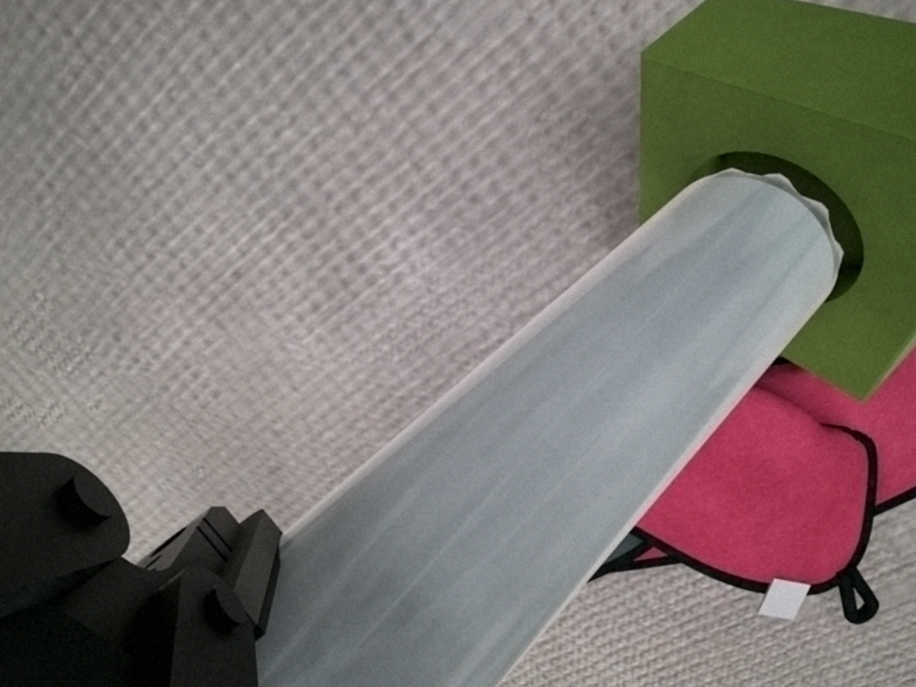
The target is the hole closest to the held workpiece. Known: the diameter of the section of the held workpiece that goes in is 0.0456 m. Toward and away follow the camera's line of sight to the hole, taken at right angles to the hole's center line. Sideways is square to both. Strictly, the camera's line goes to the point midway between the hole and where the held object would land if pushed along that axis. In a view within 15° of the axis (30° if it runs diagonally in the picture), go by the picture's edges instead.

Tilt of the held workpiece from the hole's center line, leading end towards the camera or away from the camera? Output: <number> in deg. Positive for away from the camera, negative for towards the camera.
11

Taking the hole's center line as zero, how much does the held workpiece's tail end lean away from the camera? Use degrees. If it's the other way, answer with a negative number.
-11

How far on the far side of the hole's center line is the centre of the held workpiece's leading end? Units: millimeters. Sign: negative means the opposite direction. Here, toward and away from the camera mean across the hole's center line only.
-2.8

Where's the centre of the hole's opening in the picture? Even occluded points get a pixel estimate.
(762, 233)

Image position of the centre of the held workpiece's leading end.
(749, 244)

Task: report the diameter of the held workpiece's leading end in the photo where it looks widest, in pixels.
173

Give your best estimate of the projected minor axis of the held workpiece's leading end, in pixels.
137

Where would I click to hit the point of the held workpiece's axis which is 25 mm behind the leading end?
(698, 296)

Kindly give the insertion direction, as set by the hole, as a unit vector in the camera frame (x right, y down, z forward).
[0.74, -0.65, 0.18]

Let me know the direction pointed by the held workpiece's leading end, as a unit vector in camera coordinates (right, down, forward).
[0.72, -0.59, 0.37]

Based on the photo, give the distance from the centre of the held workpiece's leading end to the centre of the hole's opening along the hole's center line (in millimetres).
7.4

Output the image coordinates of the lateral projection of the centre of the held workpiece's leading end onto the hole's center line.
(745, 249)

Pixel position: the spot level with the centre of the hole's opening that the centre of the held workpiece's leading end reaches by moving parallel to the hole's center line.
(767, 227)

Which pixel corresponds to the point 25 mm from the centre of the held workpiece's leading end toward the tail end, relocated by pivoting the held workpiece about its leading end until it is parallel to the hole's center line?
(688, 303)
